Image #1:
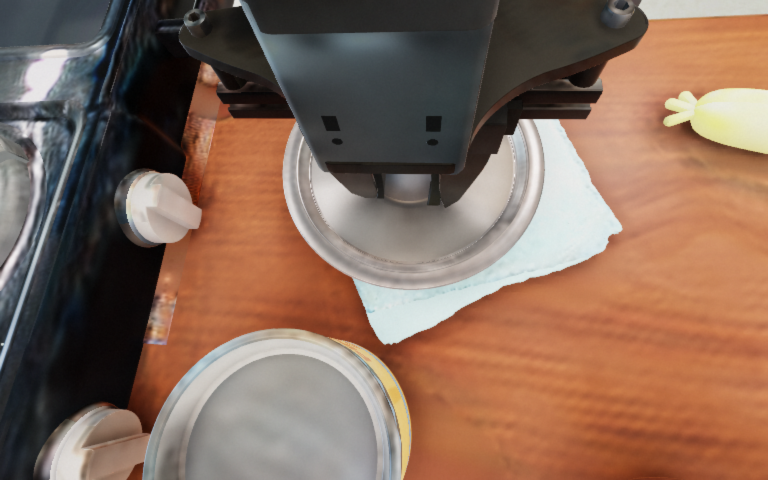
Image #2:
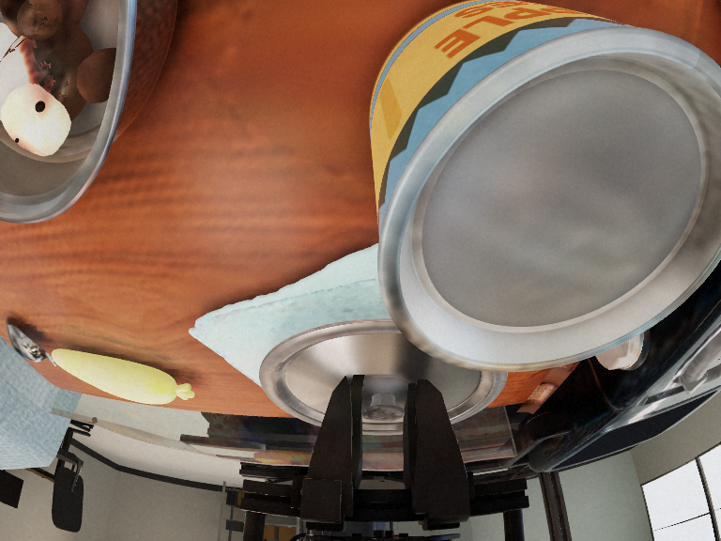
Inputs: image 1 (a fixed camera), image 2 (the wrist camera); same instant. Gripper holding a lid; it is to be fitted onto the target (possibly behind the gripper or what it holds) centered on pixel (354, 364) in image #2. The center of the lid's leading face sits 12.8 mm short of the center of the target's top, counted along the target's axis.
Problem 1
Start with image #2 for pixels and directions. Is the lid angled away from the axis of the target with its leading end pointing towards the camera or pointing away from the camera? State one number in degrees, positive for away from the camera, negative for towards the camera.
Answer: 1

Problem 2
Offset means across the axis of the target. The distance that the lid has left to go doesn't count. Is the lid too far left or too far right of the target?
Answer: right

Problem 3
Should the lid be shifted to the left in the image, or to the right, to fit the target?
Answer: It should be shifted to the left.

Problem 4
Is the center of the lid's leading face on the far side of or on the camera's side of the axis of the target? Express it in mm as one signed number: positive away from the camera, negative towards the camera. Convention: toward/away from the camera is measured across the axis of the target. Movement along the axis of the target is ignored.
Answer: -1.9

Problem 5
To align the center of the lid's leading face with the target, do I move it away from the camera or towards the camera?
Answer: Away

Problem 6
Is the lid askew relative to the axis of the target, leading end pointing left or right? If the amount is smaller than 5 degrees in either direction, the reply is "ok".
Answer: ok
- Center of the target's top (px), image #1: (440, 174)
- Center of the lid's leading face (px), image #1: (410, 164)
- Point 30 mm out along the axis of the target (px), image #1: (439, 135)
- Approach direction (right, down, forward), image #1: [0.14, 0.29, 0.95]
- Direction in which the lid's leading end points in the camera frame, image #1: [0.09, 0.28, 0.96]
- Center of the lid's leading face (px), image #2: (383, 387)
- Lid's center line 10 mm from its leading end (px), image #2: (383, 409)
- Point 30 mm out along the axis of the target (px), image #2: (355, 429)
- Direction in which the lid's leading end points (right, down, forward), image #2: [0.03, -0.70, 0.72]
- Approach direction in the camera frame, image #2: [-0.02, -0.70, 0.71]
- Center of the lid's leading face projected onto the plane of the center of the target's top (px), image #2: (381, 361)
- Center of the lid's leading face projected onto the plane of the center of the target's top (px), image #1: (412, 178)
